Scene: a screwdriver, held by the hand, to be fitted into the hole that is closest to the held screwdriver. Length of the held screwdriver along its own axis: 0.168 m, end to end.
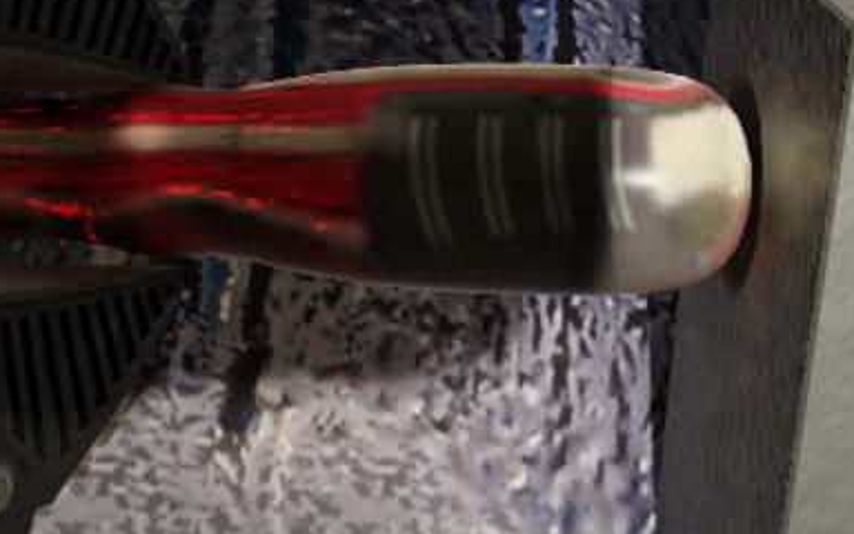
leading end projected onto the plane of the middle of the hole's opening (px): (757, 184)
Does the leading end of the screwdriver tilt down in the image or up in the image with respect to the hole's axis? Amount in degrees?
0.8° up
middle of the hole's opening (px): (735, 181)
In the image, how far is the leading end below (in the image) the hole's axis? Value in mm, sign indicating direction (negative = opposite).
0.3
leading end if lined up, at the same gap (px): (729, 181)
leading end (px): (751, 183)
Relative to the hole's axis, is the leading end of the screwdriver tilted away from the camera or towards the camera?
towards
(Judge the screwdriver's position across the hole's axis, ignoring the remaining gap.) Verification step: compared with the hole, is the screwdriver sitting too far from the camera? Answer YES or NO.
NO
